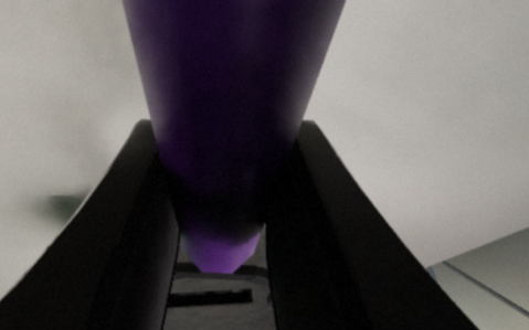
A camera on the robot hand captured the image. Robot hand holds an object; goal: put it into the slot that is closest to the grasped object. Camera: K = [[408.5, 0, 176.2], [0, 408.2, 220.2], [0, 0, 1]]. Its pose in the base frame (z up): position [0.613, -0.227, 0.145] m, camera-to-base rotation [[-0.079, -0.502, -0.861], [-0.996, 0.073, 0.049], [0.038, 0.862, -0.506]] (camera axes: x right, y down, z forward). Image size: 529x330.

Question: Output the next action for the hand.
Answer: Swing the object's back end 4 degrees down in the image, pivoting on its leading end. Twist it 6 degrees counterclockwise, as seen from its back end. Shift the object 16 mm left and 1 mm up in the image. Then slide it straight in.

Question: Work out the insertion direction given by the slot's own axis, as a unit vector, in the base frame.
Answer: [-0.97, 0.00, -0.24]

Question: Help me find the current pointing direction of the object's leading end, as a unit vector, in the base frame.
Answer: [-0.98, -0.01, -0.18]

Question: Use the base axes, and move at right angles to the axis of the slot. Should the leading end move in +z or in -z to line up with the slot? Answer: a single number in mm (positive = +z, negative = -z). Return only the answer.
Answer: -2
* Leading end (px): [214, 301]
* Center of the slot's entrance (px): [184, 299]
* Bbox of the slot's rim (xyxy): [117, 288, 253, 310]
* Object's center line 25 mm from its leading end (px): [215, 293]
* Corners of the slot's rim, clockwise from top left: [117, 296], [251, 288], [253, 302], [117, 310]
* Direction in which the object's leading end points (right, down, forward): [0.08, 0.34, 0.94]

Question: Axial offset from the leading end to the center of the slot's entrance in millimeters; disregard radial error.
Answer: Can't tell exactly when looking along the axis: roughly 0 to 14 mm. A side view would help.
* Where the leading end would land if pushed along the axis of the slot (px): [214, 301]
